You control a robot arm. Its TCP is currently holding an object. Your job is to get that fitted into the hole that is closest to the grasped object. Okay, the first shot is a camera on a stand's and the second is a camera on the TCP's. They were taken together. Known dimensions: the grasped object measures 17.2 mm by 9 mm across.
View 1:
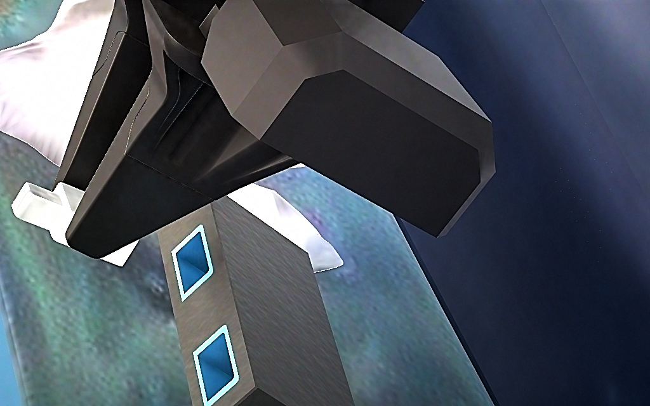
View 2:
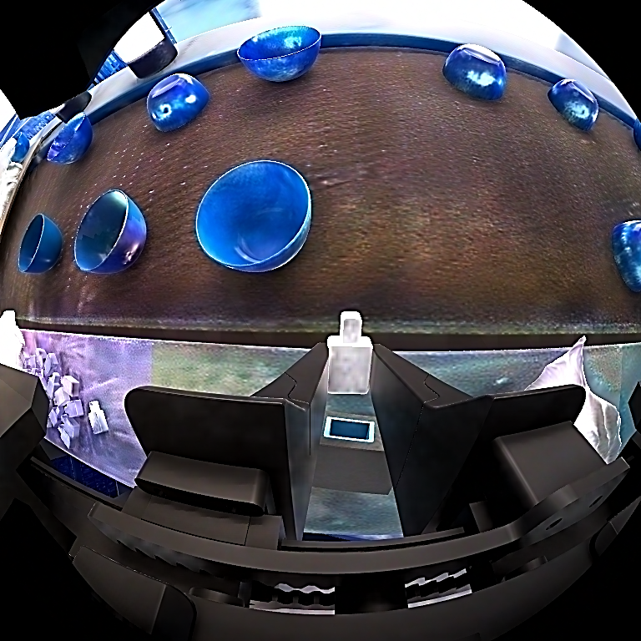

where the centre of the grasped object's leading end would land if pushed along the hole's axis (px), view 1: [186, 277]
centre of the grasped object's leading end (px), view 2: [346, 388]
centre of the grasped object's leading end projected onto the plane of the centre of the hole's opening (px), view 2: [342, 423]
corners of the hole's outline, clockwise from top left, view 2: [331, 418], [369, 423], [368, 439], [328, 435]
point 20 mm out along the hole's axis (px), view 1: [138, 225]
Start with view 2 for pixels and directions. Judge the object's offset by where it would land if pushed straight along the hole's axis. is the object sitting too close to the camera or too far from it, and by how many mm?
too far from the camera, 3.0 mm
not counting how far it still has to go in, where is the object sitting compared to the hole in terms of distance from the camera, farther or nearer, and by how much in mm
farther, 3.0 mm
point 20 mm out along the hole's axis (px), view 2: [354, 398]
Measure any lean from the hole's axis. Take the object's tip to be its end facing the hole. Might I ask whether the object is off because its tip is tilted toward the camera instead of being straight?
Yes
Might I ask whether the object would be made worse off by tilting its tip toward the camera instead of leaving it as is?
Yes
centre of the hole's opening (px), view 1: [192, 261]
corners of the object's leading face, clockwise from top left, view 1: [127, 207], [141, 240], [124, 267], [111, 234]
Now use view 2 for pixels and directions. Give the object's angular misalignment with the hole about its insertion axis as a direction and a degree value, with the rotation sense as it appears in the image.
anticlockwise 7 deg
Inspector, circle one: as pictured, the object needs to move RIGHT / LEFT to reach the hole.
Right
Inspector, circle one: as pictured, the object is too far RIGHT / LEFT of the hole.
Left
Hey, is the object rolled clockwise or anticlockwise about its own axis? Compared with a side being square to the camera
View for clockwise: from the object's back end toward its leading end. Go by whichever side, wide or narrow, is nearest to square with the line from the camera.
anticlockwise
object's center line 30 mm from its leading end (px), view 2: [351, 319]
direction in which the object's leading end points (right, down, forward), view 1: [0.79, 0.35, 0.50]
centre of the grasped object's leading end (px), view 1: [126, 237]
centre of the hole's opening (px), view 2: [349, 429]
